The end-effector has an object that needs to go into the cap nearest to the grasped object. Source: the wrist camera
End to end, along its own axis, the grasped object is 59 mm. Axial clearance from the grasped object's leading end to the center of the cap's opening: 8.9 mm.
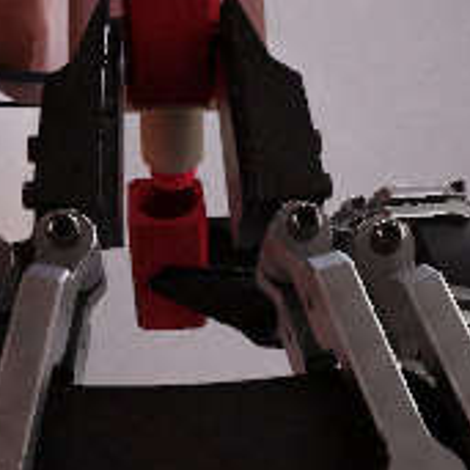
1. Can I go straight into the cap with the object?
Not yet. Shift the object 2.1 mm to the left and 4.3 mm further from the camera. Then slide it straight in.
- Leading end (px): (173, 184)
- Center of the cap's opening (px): (165, 200)
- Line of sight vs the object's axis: 51.9 degrees
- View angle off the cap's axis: 50.6 degrees
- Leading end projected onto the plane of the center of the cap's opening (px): (174, 209)
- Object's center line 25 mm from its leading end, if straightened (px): (170, 103)
